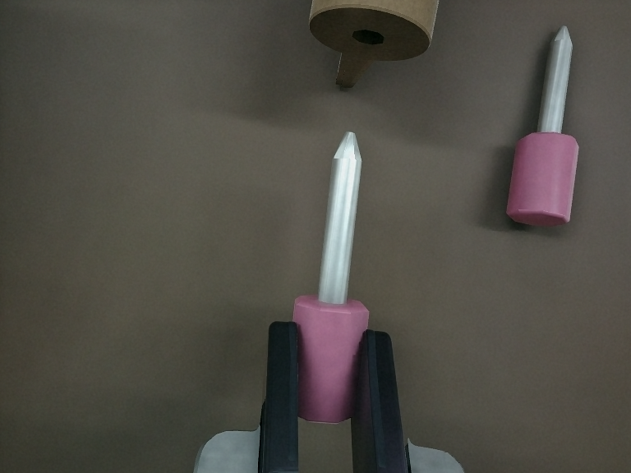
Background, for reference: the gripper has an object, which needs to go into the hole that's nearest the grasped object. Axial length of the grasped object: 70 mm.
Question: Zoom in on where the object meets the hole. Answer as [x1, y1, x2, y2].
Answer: [170, 0, 500, 330]
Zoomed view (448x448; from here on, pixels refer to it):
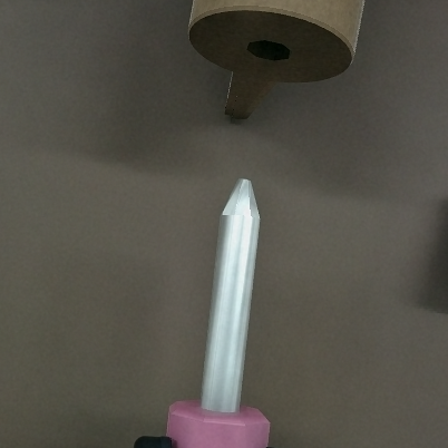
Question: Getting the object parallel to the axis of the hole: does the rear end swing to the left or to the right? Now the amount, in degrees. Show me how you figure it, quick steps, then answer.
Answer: Leading end at [244, 179]
30 mm back along its center line: [226, 342]
If it were straight, that would be at [213, 340]
The difference has a component of 12.5 px to the right
At about 5.44 px/mm, that's 12.5 / 5.44 = 2.3 mm
Its rear end leans asin(2.3 / 30) = 4° that way, so its leading end points to the left
=> left, 4 degrees
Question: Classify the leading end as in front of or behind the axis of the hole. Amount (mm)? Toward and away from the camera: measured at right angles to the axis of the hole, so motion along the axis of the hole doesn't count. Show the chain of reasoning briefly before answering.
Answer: Leading end at [244, 179], hole at [269, 50]
Gap along the axis ≈ 23.8 mm
Pushed straight in, it lands at [268, 49]
Its miss has a component of 1.4 px toward the viewer
Scale that way ≈ 2.26 px/mm
Offset = 1.4 / 2.26 = 0.6 mm
=> in front, 0.6 mm
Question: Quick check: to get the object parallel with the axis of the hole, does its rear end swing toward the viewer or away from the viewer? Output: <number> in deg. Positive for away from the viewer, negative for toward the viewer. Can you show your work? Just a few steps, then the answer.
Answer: If it were straight, the object would be seen about 79° from end-on
It's seen about 79° from end-on
Its rear end leans 79 - 79 = 0°
=> 0
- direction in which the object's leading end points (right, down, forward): [0.11, -0.99, -0.04]
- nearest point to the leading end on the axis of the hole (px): [245, 180]
